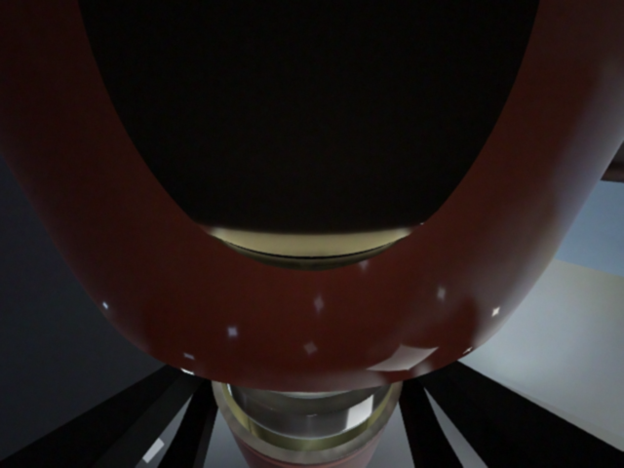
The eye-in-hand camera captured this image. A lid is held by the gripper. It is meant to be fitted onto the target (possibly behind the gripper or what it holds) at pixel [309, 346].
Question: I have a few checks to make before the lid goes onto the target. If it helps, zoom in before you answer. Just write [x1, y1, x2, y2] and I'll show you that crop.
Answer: [200, 158, 510, 468]
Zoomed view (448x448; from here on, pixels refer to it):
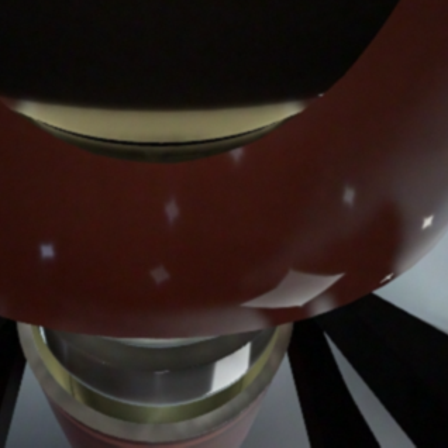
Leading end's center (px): (155, 272)
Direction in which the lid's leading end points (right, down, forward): [0.01, -0.81, -0.59]
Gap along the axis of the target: 8.5 mm
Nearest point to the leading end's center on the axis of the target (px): (157, 296)
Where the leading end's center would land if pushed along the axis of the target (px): (156, 247)
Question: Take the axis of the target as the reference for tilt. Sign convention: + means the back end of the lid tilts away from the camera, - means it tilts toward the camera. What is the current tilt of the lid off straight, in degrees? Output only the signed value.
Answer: +4
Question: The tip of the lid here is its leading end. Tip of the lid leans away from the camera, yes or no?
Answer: No
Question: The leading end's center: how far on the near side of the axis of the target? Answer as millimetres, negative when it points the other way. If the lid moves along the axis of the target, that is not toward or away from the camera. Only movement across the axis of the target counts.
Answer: -6.3
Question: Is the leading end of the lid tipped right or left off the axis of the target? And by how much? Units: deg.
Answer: Left, 1°
